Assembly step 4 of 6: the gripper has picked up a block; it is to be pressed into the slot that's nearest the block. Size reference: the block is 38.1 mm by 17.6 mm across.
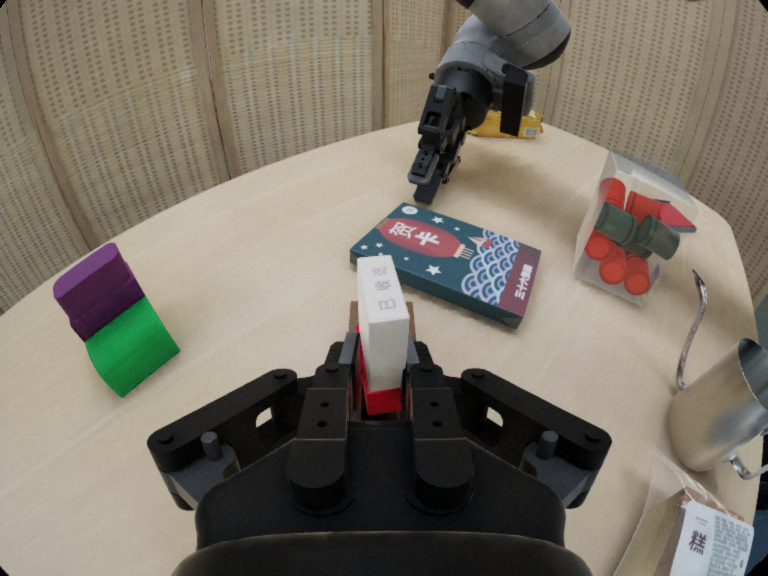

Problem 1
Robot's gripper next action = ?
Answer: Twist the block 9° clockwise, as seen from its tail end. Then guide it straight in.
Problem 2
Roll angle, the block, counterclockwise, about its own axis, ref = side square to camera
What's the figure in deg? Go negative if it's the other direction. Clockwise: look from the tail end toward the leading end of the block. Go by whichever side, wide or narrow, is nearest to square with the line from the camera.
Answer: 10
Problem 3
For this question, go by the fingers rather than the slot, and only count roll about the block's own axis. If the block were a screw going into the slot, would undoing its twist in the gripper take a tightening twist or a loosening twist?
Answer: It would take a tightening twist of 9 degrees.
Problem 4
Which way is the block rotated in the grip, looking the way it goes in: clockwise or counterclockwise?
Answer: counterclockwise
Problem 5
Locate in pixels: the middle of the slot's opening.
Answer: (379, 385)
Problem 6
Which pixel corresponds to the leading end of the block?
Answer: (379, 379)
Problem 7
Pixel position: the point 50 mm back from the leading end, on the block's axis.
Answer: (380, 313)
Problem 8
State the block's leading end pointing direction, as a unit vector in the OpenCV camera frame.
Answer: [-0.02, 0.72, 0.69]
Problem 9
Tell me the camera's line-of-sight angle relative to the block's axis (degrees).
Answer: 30°
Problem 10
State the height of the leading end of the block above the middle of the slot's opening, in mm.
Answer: 6.3 mm
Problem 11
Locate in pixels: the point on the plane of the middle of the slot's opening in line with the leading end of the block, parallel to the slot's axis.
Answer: (379, 385)
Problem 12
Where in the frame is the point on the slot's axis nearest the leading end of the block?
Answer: (379, 379)
